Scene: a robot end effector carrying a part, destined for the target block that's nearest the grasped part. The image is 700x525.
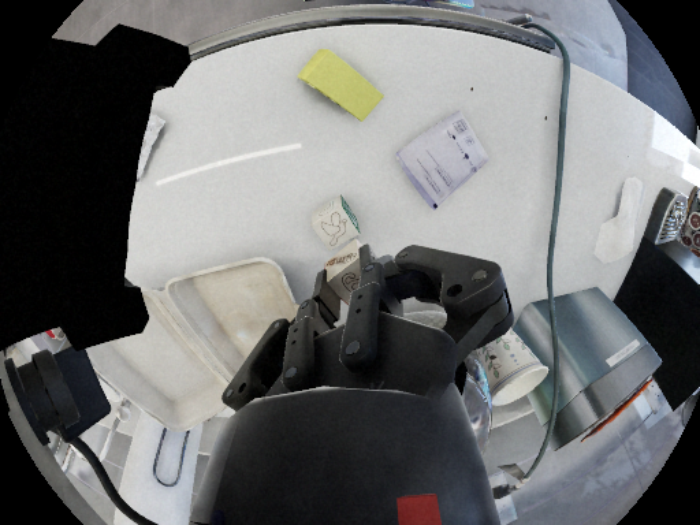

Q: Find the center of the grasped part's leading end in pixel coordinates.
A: [352, 263]
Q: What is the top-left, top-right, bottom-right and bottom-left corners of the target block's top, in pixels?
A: [309, 225], [342, 205], [360, 234], [329, 251]
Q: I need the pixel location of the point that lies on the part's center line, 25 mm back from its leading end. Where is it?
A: [354, 281]
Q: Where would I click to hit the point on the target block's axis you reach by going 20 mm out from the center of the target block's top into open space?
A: [336, 241]
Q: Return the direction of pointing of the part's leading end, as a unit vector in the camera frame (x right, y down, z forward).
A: [-0.06, -0.51, 0.86]
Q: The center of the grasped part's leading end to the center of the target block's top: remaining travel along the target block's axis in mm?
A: Hard to tell at this size: probably 17 to 40 mm. A closer look would settle it.
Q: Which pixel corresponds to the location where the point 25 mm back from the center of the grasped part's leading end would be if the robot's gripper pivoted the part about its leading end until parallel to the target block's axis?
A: [355, 283]
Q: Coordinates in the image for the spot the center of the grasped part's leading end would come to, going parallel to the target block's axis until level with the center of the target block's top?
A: [349, 244]
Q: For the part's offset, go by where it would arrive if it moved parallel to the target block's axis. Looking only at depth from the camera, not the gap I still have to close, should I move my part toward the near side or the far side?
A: Toward the near side.
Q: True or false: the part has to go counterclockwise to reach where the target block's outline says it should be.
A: False.
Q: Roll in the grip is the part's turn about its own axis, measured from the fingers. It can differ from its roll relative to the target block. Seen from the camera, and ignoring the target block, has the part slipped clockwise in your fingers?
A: No
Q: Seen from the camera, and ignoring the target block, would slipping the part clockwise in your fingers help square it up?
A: Yes
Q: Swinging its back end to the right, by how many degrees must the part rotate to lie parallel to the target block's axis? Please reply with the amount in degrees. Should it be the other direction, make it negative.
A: 1
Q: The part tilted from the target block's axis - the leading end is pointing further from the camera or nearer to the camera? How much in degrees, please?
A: further, 3°
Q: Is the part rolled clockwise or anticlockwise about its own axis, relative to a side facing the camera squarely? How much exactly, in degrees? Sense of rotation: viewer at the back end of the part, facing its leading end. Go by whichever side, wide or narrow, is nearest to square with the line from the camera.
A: anticlockwise, 34°
